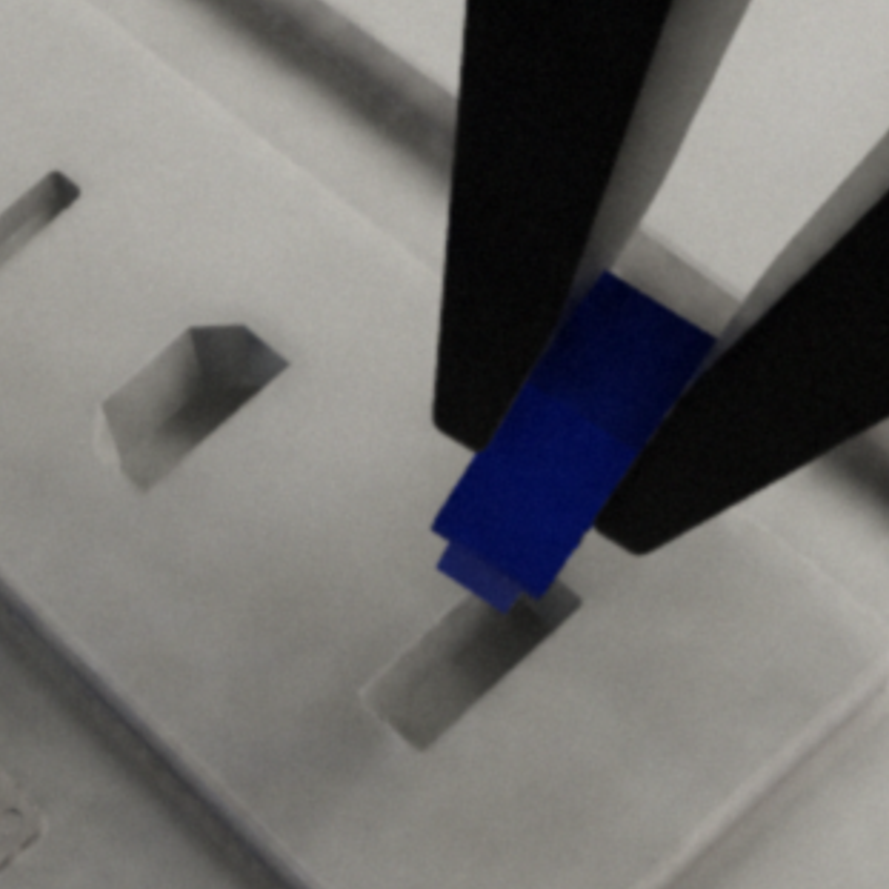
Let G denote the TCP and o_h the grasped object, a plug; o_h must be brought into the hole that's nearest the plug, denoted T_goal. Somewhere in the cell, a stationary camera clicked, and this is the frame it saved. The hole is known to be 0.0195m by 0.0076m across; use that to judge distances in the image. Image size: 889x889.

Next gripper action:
Swing the plug's upper end 11° left and 7° to the far side, pivoting on its leading end. Twist it 12° clockwise, as seen from its upper end. Move the plug 5 mm left and 4 mm to the near side. Then push it straight in.
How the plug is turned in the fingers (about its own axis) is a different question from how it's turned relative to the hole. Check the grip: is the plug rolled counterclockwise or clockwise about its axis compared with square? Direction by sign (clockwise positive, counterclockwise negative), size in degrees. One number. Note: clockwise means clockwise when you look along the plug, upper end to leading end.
1
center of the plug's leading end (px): (536, 500)
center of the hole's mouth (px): (469, 648)
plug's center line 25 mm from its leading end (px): (617, 366)
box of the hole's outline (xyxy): [355, 547, 584, 752]
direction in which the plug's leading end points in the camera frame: [0.05, 0.25, 0.97]
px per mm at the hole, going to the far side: 10.6
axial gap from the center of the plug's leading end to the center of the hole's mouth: 19 mm
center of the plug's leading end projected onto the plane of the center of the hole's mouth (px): (532, 603)
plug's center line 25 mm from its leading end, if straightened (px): (542, 322)
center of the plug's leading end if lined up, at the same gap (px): (466, 550)
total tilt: 13°
